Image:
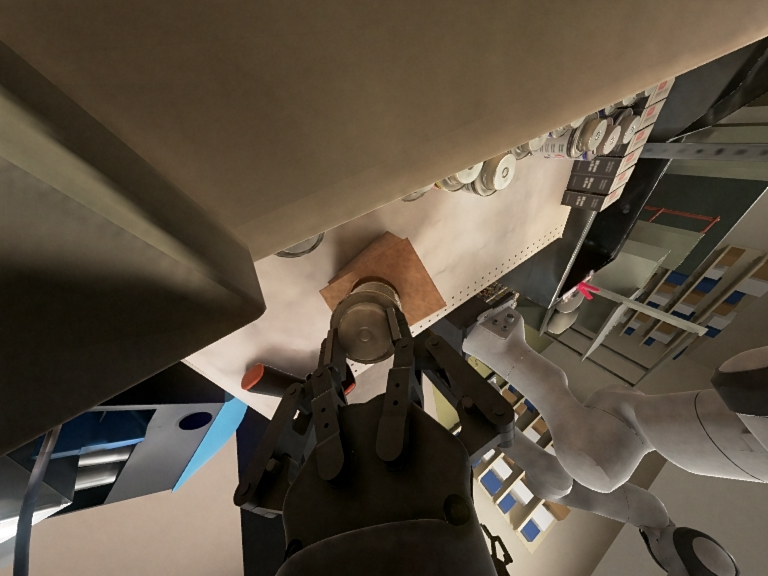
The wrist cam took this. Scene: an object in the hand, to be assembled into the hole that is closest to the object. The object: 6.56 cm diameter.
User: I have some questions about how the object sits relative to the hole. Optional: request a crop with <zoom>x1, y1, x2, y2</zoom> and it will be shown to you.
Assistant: <zoom>310, 240, 430, 360</zoom>
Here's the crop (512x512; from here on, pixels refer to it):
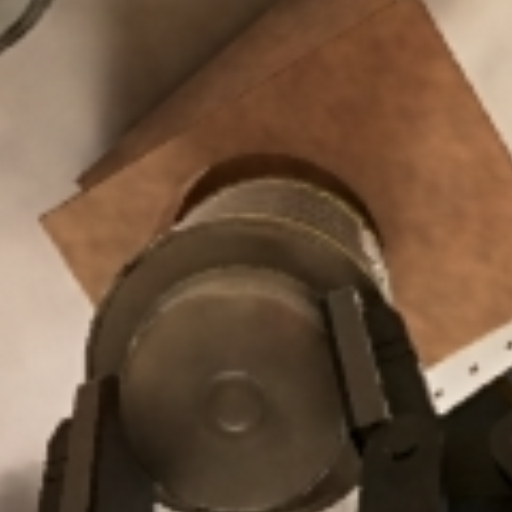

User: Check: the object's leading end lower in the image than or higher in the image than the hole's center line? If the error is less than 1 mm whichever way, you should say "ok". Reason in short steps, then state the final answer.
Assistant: Leading end at (274, 291), hole at (266, 273)
Gap along the axis ≈ 5.3 mm
Pushed straight in, it lands at (276, 287)
Its miss has a component of 14.7 px down in the image
Scale that way ≈ 3.38 px/mm
Offset = 14.7 / 3.38 = 4.3 mm
=> Lower

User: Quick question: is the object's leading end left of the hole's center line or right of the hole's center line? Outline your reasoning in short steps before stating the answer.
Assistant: Leading end at (274, 291), hole at (266, 273)
Gap along the axis ≈ 5.3 mm
Pushed straight in, it lands at (276, 287)
Its miss has a component of 9.8 px right
Scale that way ≈ 3.44 px/mm
Offset = 9.8 / 3.44 = 2.8 mm
=> Right

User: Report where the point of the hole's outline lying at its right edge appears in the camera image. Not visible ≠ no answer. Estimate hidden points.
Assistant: (387, 274)

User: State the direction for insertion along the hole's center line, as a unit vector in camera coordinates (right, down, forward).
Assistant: [0.04, -0.13, 0.99]

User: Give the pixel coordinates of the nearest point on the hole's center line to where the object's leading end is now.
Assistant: (264, 276)
